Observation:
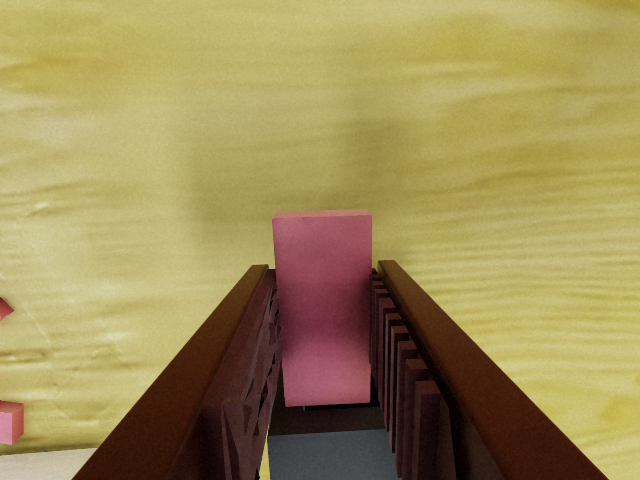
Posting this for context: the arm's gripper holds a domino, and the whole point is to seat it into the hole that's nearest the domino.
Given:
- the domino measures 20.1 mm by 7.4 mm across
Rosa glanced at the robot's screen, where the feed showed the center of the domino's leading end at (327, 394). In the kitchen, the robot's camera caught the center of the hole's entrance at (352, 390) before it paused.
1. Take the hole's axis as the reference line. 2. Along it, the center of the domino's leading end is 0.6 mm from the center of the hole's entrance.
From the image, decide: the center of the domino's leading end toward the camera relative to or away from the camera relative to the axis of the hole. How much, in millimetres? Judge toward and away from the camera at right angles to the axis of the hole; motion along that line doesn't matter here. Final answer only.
toward, 2 mm
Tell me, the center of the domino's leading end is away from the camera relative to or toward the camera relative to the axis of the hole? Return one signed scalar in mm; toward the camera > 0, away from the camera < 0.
2
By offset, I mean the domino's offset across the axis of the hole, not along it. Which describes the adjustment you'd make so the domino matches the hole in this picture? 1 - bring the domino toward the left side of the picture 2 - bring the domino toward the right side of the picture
2
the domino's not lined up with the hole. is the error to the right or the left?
to the left
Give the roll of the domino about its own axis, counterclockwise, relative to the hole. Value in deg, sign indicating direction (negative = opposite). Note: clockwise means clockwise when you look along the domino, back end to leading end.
-1
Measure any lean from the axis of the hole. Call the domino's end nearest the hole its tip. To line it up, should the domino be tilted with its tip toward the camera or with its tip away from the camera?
Tilt it 2° with its tip toward the camera.
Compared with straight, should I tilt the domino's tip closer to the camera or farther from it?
Closer to the camera.
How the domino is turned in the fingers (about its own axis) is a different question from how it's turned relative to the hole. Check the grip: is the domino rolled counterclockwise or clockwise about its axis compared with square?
counterclockwise
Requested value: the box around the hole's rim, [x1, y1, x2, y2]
[303, 373, 407, 410]
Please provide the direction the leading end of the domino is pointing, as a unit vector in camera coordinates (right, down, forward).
[0.03, 0.96, 0.27]
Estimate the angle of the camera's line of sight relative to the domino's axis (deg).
49°
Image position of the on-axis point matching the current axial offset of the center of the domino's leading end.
(352, 388)
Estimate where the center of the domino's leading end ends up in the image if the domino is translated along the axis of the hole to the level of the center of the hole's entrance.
(327, 396)
